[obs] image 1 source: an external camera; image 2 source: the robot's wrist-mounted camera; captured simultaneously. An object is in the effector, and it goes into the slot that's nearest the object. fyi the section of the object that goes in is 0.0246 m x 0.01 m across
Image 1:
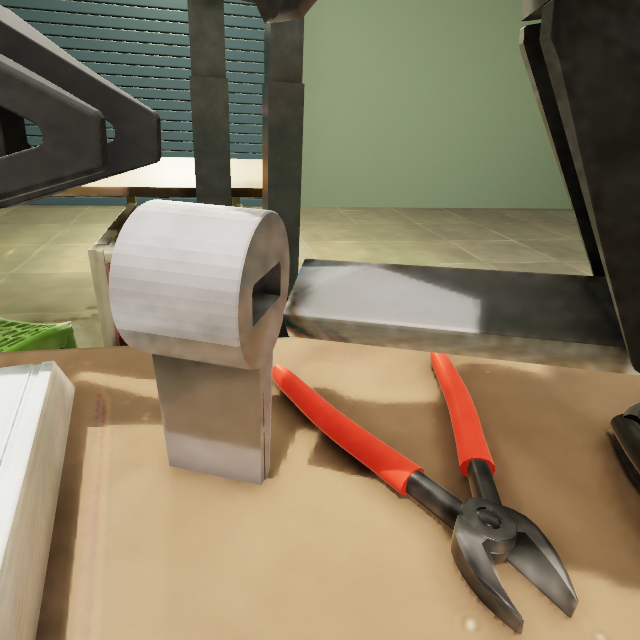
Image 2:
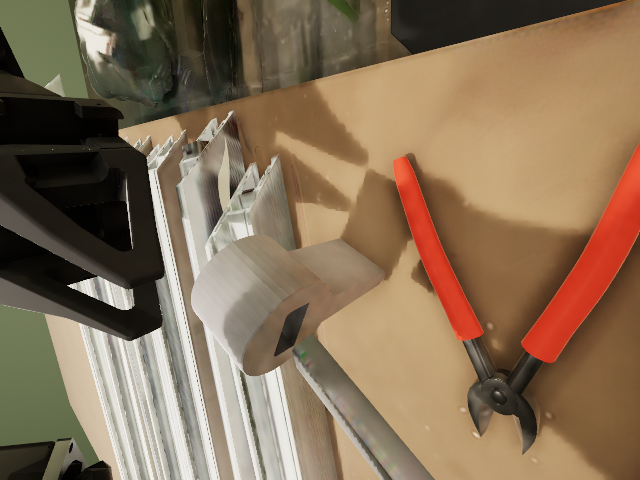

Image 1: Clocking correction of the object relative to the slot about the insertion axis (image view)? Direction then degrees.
CW 27 deg
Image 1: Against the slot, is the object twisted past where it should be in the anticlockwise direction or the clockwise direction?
anticlockwise
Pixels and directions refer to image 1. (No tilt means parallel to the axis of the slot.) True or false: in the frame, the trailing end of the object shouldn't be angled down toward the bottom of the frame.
False
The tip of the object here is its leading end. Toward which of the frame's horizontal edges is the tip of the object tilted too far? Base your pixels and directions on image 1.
Toward the bottom edge
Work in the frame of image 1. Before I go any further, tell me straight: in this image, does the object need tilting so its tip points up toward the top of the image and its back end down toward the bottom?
Yes
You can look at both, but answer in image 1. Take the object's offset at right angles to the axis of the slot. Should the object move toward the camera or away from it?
away
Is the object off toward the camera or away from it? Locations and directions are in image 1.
toward
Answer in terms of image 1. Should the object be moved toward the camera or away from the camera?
away from the camera
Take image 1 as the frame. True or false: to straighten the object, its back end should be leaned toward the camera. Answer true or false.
false
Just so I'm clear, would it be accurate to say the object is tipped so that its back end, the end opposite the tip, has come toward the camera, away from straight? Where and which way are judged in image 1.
Yes
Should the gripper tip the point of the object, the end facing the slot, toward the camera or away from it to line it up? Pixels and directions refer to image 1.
Toward the camera
